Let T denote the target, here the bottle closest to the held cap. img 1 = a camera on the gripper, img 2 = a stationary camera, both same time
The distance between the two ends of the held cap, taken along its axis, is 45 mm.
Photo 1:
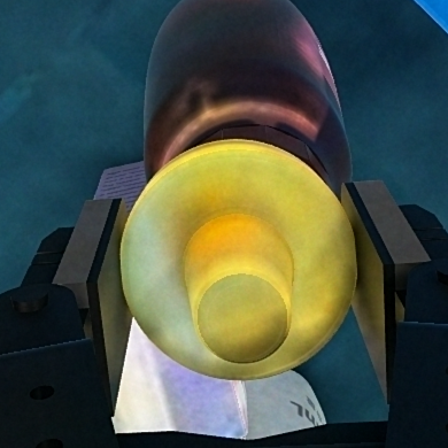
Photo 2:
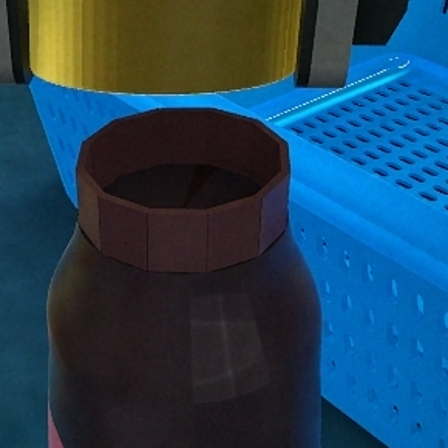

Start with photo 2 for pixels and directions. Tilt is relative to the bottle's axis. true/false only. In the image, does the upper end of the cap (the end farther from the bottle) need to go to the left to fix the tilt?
true
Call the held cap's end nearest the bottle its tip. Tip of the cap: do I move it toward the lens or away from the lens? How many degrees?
Away from the lens, 14°
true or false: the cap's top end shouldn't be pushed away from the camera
true
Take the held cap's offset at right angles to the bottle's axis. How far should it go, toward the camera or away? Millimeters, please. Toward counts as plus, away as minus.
+2.1 mm
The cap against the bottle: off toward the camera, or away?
away
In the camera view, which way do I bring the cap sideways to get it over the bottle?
To the right
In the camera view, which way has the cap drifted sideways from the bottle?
To the left
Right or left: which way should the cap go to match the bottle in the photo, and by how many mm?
Right, 3.3 mm
